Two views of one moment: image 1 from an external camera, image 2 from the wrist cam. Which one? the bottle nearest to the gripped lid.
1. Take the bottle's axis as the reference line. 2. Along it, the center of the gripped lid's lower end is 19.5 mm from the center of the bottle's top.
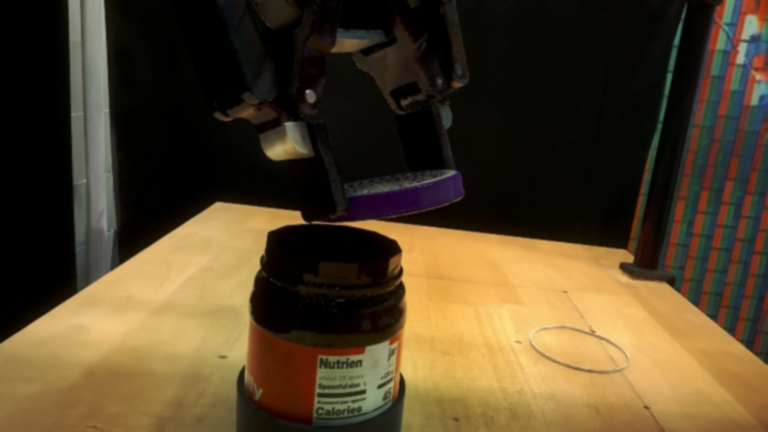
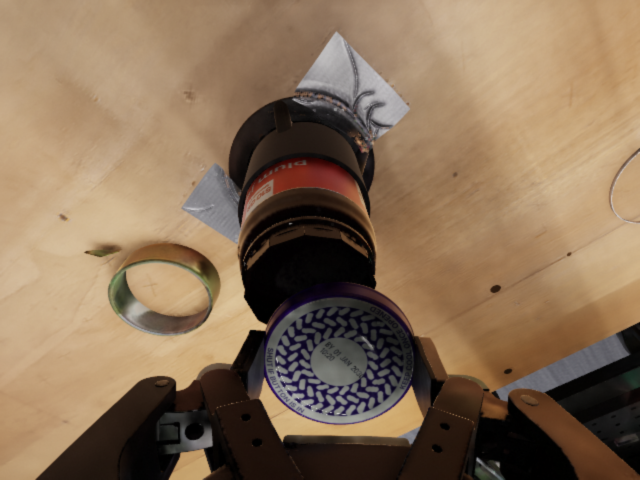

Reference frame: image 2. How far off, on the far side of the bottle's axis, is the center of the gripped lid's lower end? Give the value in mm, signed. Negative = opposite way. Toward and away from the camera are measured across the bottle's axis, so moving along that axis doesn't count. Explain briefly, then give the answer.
Image 2: leading end at [338, 350], bottle at [310, 290]
Image 1: leading end at [387, 205], bottle at [334, 241]
Let g be the gap along the axis, d the offset away from image 2's camera, and s the offset to the right in image 2
s ≈ 9.3 mm
In image 2 it looks 27.1 mm out along the axis: 0.66 g + 0.75 d - 0.03 s = 27.1
In image 1 it looks 17.3 mm out along the axis: 0.96 g - 0.18 d + 0.22 s = 17.3
Solving: g = 19.5 mm, d = 19.3 mm
=> +19.3
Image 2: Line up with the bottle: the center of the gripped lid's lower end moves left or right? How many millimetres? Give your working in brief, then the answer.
Leading end at [338, 350], bottle at [310, 290]
Gap along the axis ≈ 19.5 mm
Pushed straight on, it lands at [334, 318]
Its miss has a component of 20.0 px right
Scale that way ≈ 2.14 px/mm
Offset = 20.0 / 2.14 = 9.3 mm
=> 9.3 mm left
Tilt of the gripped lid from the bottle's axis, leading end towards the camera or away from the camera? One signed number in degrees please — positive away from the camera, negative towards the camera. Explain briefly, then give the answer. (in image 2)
Leading end at [338, 350]
10 mm back along its center line: [338, 364]
If it were straight, that would be at [341, 369]
The difference has a component of 4.0 px towards the camera
At about 1.55 px/mm, that's 4.0 / 1.55 = 2.6 mm
Its back end leans asin(2.6 / 10) = 15° that way, so its leading end points away from the camera
=> +15
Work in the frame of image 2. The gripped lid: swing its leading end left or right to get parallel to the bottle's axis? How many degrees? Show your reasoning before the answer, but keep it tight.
Leading end at [338, 350]
10 mm back along its center line: [338, 364]
If it were straight, that would be at [341, 369]
The difference has a component of 2.1 px left
At about 2.39 px/mm, that's 2.1 / 2.39 = 0.9 mm
Its back end leans asin(0.9 / 10) = 5° that way, so its leading end points right
=> 5° left
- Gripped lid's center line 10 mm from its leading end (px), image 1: [383, 182]
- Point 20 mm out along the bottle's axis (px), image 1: [338, 197]
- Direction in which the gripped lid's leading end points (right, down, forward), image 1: [0.16, 0.98, 0.15]
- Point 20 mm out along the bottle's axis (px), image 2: [313, 322]
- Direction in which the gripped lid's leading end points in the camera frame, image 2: [0.04, -0.33, 0.94]
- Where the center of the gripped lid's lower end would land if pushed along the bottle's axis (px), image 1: [382, 248]
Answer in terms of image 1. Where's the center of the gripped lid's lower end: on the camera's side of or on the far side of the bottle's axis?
Camera's side
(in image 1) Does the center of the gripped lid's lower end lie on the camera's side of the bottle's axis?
Yes
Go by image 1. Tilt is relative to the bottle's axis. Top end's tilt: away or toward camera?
away
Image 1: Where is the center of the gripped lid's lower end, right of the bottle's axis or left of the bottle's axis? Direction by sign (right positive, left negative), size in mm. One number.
+21.2
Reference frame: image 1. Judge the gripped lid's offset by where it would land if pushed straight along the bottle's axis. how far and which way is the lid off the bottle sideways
21.2 mm right
